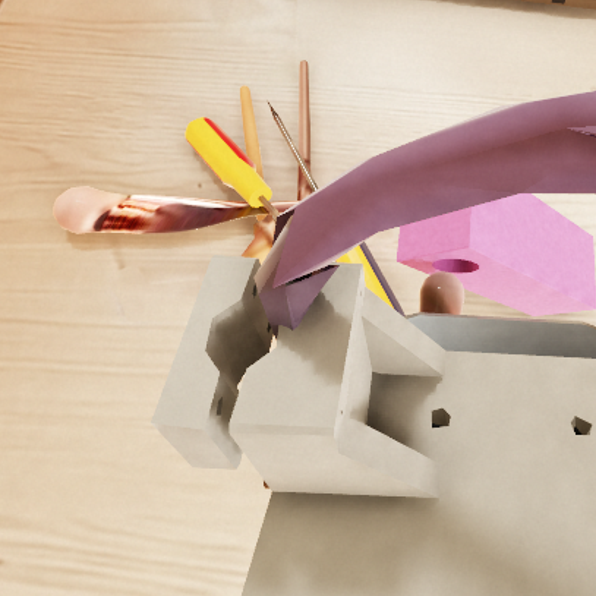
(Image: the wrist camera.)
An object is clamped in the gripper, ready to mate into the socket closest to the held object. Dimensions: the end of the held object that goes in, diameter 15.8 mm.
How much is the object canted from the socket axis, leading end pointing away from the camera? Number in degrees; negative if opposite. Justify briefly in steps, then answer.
If it were straight, the object would be seen about 74° from end-on
It's seen about 67° from end-on
Its back end leans 74 - 67 = 7° closer to the camera, so its leading end points farther from the camera
=> 7

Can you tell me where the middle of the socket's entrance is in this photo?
(455, 266)

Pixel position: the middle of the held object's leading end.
(443, 273)

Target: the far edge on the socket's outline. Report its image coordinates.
(455, 273)

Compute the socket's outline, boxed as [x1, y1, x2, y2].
[432, 258, 479, 273]

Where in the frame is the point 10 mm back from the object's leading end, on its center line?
(441, 300)

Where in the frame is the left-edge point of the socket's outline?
(431, 264)

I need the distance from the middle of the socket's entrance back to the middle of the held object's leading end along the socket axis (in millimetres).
2.8 mm

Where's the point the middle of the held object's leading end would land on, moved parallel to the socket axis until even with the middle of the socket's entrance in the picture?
(443, 265)

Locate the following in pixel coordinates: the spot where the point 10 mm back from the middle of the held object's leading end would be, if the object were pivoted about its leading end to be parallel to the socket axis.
(441, 301)
